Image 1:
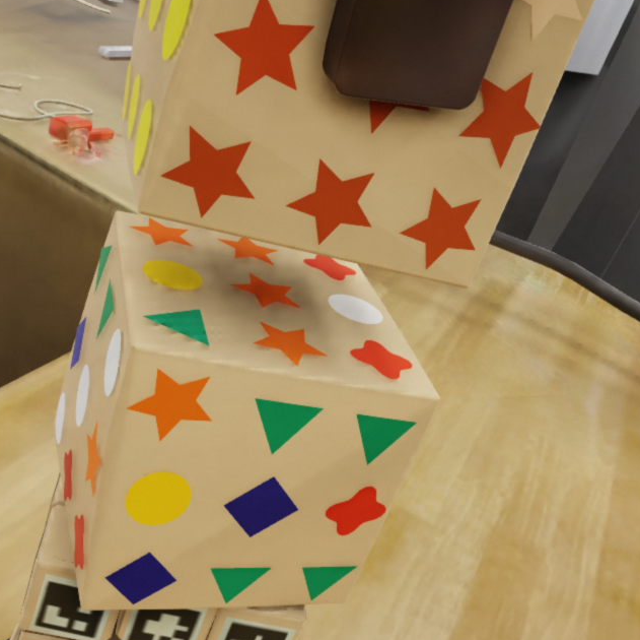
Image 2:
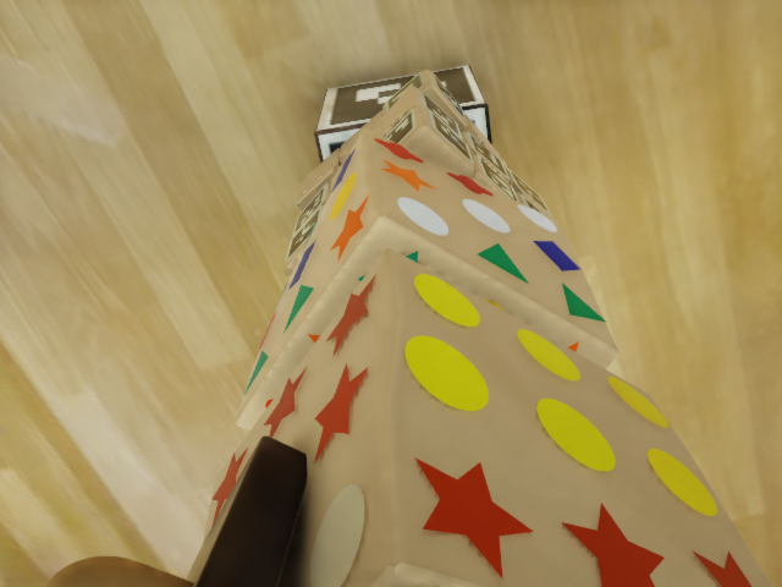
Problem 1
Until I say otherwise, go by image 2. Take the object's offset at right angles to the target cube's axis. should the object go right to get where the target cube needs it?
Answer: no

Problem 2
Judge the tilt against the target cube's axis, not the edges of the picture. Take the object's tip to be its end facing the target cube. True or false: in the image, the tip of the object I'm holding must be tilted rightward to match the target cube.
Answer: True

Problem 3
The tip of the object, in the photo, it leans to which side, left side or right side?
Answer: left

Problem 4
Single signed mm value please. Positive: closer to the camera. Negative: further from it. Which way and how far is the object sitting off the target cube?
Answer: 5.4

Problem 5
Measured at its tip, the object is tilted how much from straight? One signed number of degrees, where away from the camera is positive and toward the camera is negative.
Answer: -3°
